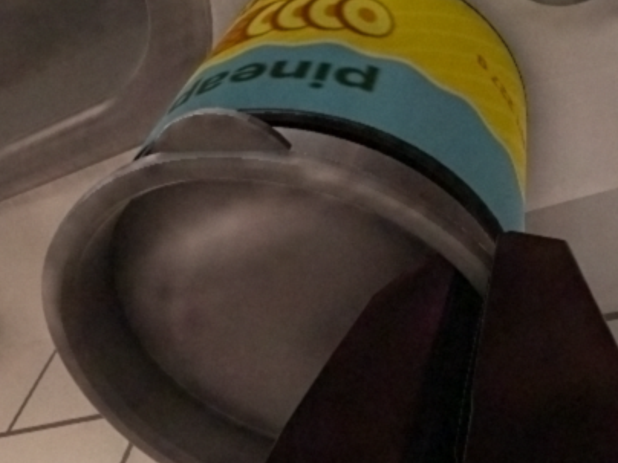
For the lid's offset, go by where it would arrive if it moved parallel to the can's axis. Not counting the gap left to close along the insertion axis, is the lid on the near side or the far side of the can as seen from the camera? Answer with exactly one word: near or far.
near
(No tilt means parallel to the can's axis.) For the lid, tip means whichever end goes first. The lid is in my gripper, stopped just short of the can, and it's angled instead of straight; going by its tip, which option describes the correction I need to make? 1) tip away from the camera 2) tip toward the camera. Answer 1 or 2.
2
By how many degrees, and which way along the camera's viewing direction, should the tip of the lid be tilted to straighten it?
3.0° toward the camera
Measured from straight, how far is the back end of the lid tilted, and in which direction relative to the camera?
3.0°, toward the camera
